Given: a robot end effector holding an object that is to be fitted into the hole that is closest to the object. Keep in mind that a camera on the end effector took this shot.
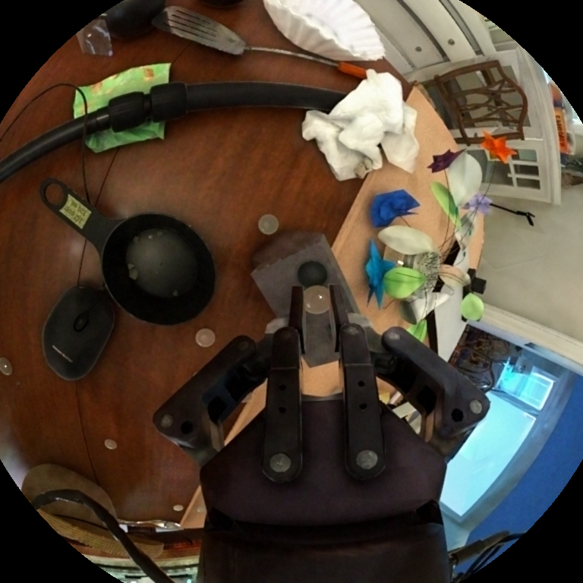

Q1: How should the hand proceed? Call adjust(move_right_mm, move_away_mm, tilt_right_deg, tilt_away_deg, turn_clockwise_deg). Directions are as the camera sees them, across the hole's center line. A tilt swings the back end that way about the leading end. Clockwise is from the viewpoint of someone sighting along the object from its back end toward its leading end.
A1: adjust(-6.8, -4.4, -10, -6, 0)
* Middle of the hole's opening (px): (312, 275)
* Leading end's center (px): (316, 296)
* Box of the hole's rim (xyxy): [296, 260, 327, 288]
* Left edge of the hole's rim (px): (297, 270)
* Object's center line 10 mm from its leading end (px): (317, 306)
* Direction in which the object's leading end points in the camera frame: [0.06, -0.57, 0.82]
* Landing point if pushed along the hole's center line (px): (319, 283)
